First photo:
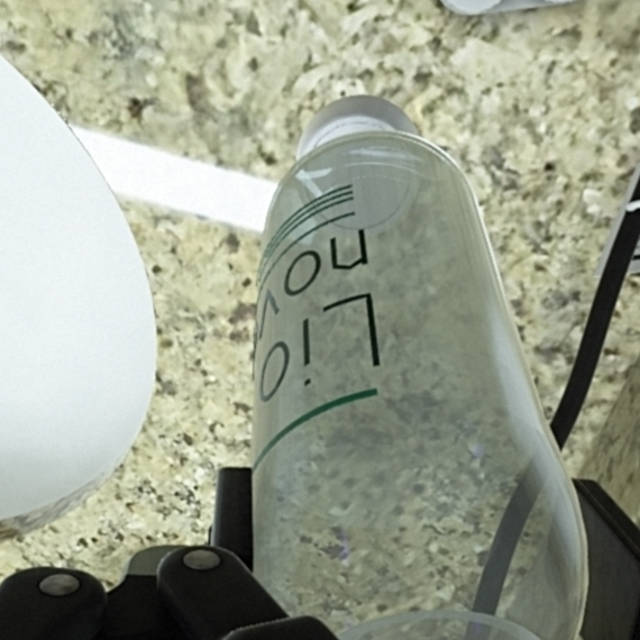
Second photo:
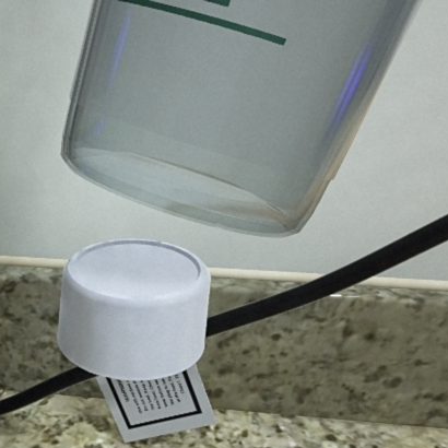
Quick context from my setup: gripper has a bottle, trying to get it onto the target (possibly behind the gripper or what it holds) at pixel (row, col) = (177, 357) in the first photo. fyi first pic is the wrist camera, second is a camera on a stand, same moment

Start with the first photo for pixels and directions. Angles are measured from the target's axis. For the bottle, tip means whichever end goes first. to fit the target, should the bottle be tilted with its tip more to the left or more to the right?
right

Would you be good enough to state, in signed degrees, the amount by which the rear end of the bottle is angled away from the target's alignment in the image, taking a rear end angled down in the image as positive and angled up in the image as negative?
+16°

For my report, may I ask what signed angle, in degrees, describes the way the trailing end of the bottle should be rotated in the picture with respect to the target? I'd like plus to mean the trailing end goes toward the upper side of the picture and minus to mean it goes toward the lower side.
+16°

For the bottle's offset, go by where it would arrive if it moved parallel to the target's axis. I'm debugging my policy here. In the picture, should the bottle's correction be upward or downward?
Upward

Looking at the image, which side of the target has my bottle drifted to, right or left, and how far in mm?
Right, 4.0 mm

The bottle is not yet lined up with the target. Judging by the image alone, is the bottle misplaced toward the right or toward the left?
Toward the right

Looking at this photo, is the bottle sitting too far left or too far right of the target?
It's sitting too far right.
